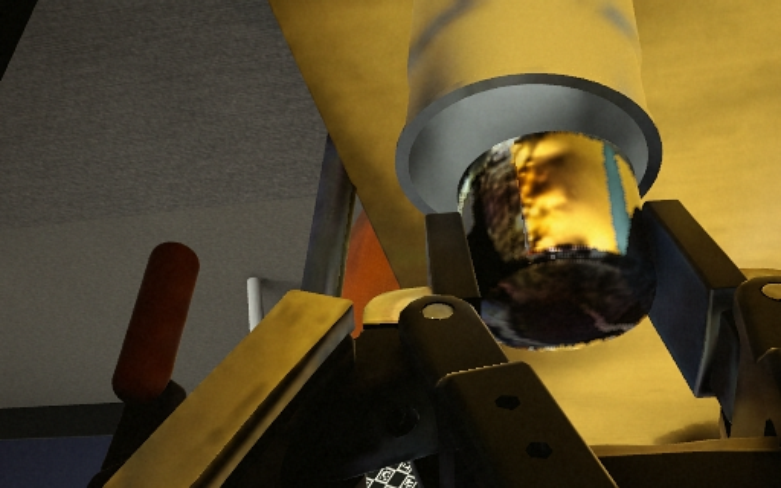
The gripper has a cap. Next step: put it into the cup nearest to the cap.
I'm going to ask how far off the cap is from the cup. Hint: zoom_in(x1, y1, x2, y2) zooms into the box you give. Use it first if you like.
zoom_in(310, 38, 760, 488)
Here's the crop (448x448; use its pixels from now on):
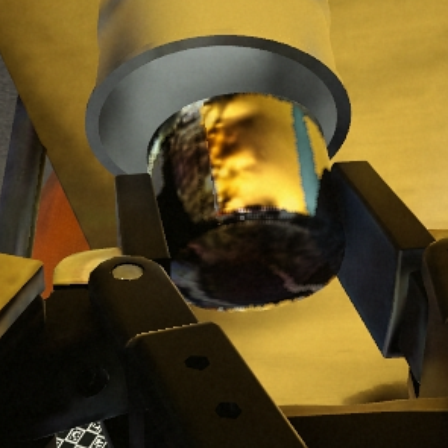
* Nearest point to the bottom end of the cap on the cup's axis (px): [215, 152]
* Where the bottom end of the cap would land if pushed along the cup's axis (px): [232, 123]
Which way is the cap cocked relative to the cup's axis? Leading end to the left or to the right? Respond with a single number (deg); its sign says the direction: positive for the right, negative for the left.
-3
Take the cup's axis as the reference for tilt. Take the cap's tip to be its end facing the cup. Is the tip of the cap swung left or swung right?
It's swung left.
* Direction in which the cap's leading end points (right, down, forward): [0.00, -0.81, 0.58]
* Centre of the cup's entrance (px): [214, 126]
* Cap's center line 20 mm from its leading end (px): [243, 226]
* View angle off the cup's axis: 51°
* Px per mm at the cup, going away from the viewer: 2.9
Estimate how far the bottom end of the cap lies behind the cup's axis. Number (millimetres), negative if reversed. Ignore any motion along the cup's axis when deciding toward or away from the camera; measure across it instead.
-1
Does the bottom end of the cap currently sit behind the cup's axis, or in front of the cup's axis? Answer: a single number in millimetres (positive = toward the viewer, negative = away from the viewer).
1
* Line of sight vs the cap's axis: 51°
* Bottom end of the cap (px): [233, 149]
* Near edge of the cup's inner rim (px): [210, 42]
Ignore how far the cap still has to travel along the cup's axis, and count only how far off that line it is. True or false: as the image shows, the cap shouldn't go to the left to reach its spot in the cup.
False
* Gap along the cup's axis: 7 mm
